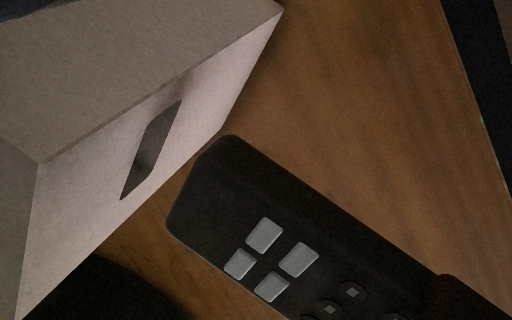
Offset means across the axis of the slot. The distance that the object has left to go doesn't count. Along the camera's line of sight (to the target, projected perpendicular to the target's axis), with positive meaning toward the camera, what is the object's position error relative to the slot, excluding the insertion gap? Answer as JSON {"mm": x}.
{"mm": 4.7}
